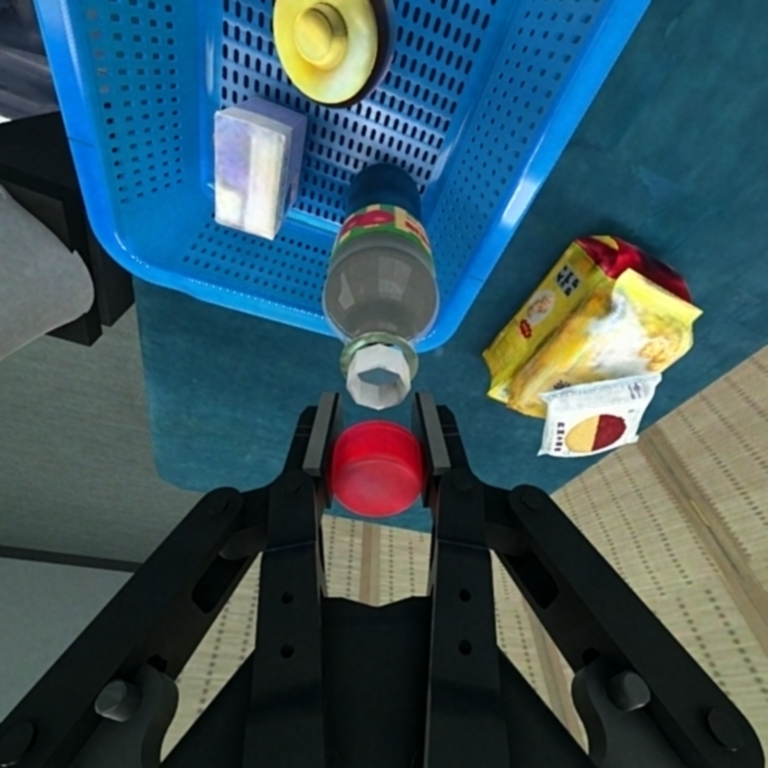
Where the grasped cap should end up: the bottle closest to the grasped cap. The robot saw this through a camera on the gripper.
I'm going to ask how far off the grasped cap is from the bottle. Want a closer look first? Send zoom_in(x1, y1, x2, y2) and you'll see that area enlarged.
zoom_in(280, 300, 510, 530)
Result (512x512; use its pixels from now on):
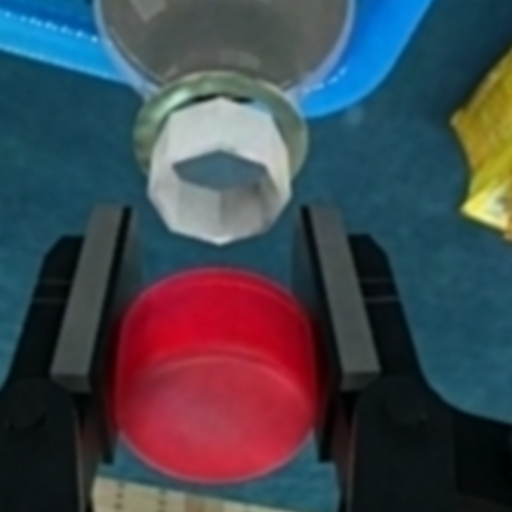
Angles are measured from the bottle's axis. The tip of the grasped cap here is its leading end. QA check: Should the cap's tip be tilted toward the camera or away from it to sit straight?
The tip should be tilted 13° toward the camera.
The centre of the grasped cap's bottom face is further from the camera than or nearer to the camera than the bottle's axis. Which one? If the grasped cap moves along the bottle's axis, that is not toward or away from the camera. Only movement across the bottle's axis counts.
Further
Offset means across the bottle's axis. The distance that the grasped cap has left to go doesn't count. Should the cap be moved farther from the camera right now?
No
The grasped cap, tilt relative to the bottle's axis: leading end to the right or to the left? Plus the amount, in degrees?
1° left
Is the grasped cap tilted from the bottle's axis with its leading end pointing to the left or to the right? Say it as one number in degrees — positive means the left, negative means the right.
1
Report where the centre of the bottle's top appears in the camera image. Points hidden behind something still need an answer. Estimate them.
(219, 196)
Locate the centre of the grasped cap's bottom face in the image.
(216, 344)
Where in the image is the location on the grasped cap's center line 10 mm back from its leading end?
(216, 391)
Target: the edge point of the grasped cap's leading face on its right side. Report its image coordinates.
(311, 345)
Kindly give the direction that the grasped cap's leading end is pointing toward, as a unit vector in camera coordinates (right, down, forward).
[-0.01, -0.52, 0.85]
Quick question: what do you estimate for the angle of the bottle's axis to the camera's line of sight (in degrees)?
45
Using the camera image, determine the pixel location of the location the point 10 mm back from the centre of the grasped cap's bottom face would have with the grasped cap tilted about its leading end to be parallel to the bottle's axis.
(215, 400)
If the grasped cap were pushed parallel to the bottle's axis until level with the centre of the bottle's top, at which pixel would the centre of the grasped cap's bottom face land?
(219, 223)
